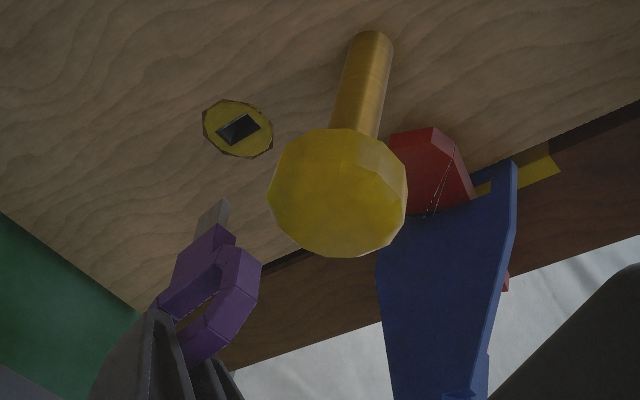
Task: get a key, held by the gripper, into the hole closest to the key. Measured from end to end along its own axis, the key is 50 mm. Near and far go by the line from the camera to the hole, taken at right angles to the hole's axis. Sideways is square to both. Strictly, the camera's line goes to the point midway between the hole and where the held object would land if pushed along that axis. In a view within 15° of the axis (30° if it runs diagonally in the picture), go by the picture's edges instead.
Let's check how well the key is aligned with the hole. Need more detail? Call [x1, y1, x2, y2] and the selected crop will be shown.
[120, 40, 390, 310]
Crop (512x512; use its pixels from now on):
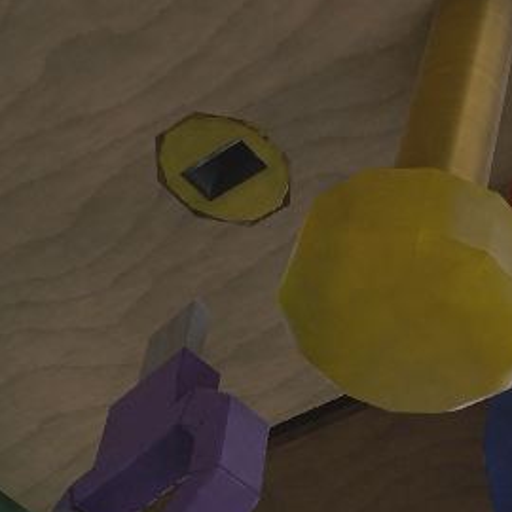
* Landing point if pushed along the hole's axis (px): (225, 209)

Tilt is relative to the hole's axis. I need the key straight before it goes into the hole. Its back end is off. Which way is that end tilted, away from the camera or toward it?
Toward the camera.

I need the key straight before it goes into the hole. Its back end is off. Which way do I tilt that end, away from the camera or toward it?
Away from the camera.
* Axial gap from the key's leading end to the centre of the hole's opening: 21.2 mm
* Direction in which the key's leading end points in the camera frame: [0.02, -0.59, 0.81]

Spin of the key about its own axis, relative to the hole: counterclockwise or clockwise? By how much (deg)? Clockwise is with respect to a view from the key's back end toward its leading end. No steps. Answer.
Counterclockwise, 5.5 degrees

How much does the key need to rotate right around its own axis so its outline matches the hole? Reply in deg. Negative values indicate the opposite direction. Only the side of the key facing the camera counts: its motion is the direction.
+5.5
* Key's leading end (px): (182, 315)

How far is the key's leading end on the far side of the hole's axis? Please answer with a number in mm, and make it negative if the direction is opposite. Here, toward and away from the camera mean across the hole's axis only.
+6.8

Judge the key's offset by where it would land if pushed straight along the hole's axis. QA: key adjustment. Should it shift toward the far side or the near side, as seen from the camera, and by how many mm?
Near side, 6.8 mm
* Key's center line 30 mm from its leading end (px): (145, 474)

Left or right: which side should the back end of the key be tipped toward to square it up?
Left

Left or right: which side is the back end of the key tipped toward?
Right
